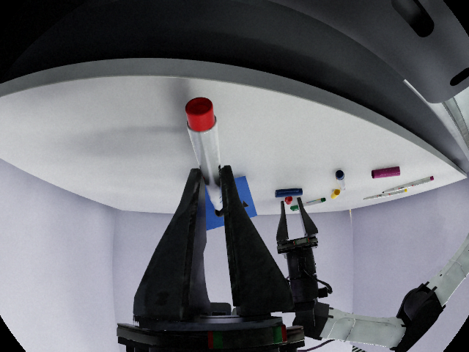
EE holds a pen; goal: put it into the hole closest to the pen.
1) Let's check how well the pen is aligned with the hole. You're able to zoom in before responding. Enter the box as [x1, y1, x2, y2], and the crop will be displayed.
[170, 160, 270, 260]
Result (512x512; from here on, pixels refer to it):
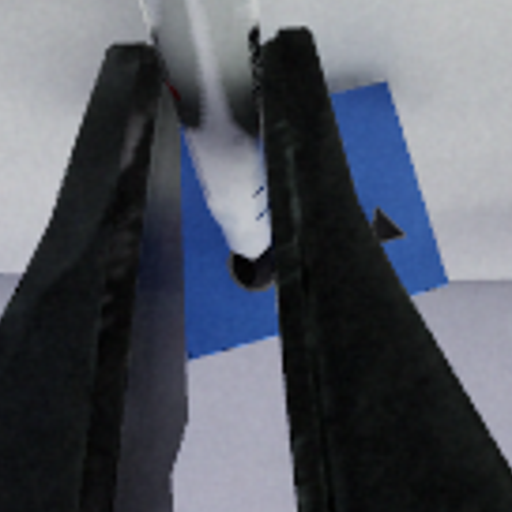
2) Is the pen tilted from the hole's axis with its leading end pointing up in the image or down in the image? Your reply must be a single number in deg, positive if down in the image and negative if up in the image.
8
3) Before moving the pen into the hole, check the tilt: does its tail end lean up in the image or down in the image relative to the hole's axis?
up
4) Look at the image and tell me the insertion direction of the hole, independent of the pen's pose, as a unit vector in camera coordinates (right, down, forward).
[-0.26, 0.27, 0.93]
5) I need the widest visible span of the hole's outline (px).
47 px
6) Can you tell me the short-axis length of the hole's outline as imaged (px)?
46 px
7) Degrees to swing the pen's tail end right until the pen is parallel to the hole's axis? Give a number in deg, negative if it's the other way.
13
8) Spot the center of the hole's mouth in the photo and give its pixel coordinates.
[255, 264]
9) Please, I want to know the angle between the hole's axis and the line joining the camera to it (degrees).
12°
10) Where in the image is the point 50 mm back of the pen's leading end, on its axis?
[235, 172]
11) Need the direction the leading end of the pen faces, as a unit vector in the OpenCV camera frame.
[-0.02, 0.41, 0.91]
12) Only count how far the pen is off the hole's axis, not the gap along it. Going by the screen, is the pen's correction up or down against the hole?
The correction is down on the screen.
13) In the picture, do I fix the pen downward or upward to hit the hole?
Fix it downward in the picture.
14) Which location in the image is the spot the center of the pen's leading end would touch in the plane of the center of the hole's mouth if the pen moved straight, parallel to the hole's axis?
[251, 256]
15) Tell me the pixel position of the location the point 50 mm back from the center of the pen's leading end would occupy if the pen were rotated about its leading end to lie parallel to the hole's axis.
[319, 221]
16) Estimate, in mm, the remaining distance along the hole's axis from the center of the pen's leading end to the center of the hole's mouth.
Unclear when looking along the axis: roughly 0 to 9 mm. A side view would settle it.
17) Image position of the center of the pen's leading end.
[253, 255]
